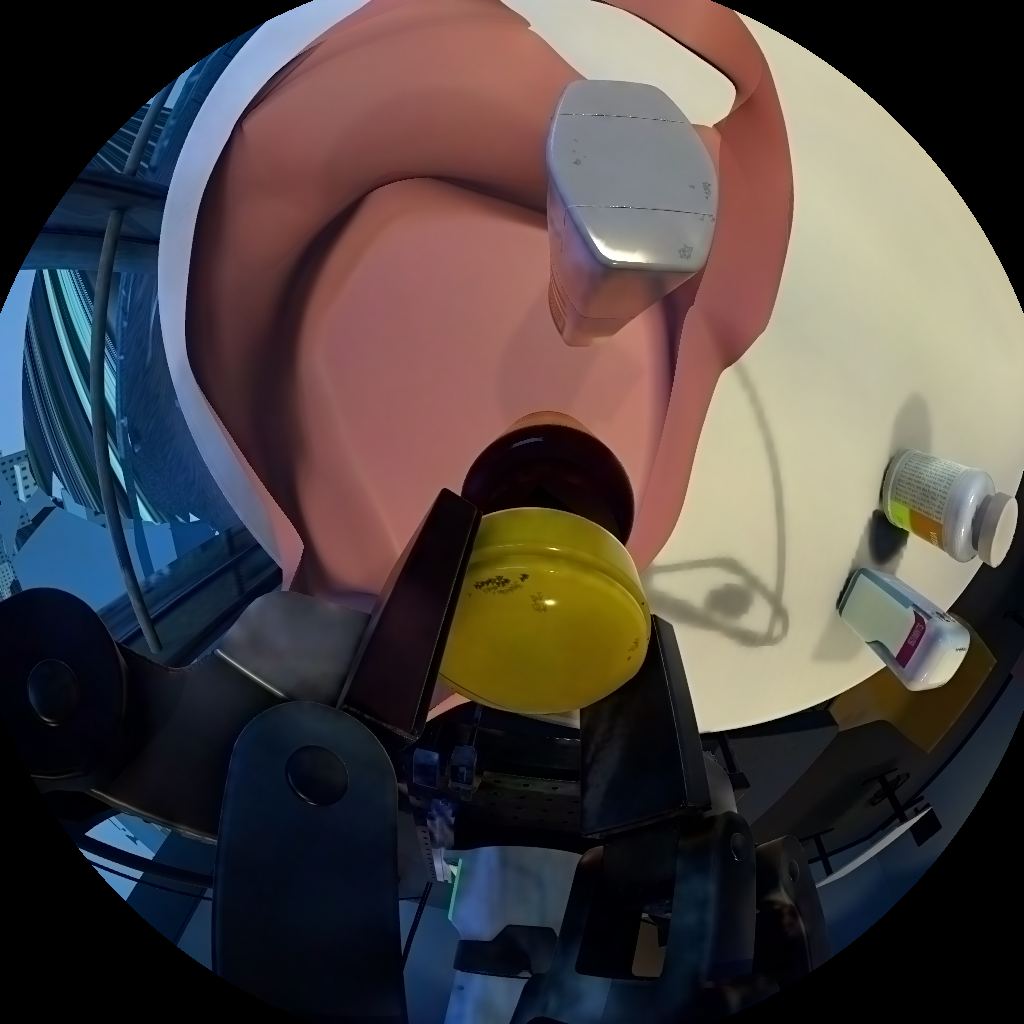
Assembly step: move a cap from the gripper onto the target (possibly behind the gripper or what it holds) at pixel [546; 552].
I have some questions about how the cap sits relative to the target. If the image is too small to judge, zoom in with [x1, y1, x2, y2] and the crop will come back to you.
[350, 390, 730, 770]
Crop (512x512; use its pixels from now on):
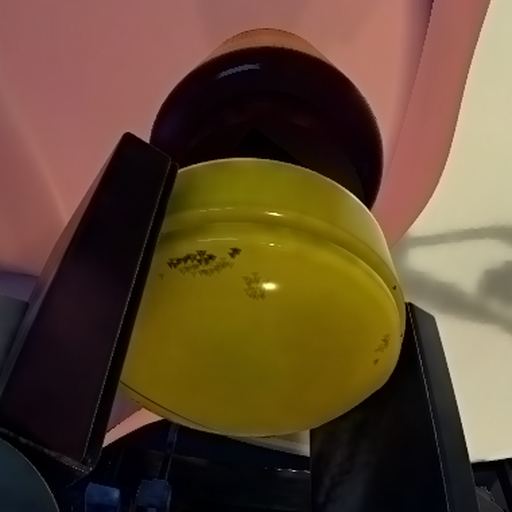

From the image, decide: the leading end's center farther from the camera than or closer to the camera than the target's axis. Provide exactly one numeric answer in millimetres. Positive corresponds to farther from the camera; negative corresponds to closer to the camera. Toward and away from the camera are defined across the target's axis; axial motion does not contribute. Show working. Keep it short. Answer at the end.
Leading end at (247, 281), target at (264, 218)
Gap along the axis ≈ 10.3 mm
Pushed straight on, it lands at (250, 247)
Its miss has a component of 29.8 px farther from the camera
Scale that way ≈ 5.71 px/mm
Offset = 29.8 / 5.71 = 5.2 mm
=> 5.2

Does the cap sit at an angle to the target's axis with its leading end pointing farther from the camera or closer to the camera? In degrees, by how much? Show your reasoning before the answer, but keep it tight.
Leading end at (247, 281)
10 mm back along its center line: (243, 334)
If it were straight, that would be at (244, 321)
The difference has a component of 13.8 px farther from the camera
At about 6.31 px/mm, that's 13.8 / 6.31 = 2.2 mm
Its back end leans asin(2.2 / 10) = 13° that way, so its leading end points closer to the camera
=> closer, 13 degrees

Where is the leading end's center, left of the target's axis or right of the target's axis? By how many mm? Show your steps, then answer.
Leading end at (247, 281), target at (264, 218)
Gap along the axis ≈ 10.3 mm
Pushed straight on, it lands at (250, 247)
Its miss has a component of 13.1 px left
Scale that way ≈ 6.34 px/mm
Offset = 13.1 / 6.34 = 2.1 mm
=> left, 2.1 mm
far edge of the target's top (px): (260, 304)
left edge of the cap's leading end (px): (110, 270)
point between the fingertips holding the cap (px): (257, 278)
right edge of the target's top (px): (366, 222)
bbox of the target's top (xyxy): [163, 119, 365, 303]
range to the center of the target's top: 7.9 cm
